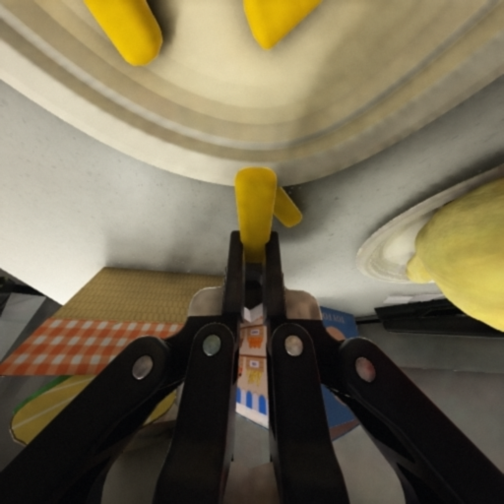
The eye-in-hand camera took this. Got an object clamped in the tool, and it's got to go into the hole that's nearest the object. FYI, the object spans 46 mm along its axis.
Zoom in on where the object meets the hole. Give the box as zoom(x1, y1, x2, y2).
zoom(190, 180, 330, 320)
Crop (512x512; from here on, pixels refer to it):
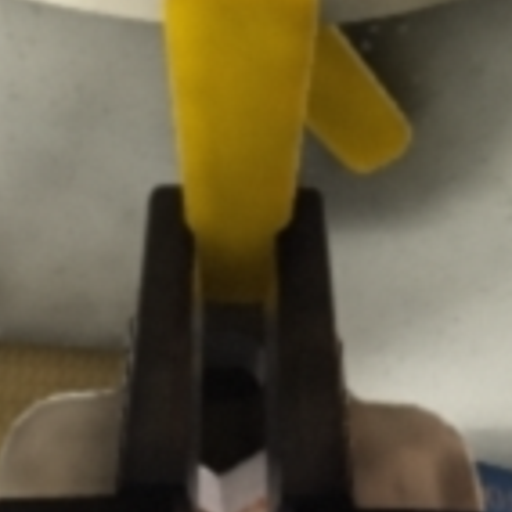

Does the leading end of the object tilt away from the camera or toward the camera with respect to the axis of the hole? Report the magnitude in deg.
toward, 1°

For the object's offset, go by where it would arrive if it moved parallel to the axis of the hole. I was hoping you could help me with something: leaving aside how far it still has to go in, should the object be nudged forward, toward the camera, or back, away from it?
forward

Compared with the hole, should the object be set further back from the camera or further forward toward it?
Further forward
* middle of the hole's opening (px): (219, 365)
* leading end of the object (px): (237, 282)
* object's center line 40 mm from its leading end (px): (240, 35)
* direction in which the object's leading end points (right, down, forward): [0.01, 0.55, 0.83]
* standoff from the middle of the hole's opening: 10.7 mm
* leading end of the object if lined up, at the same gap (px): (217, 334)
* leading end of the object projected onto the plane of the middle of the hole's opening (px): (237, 317)
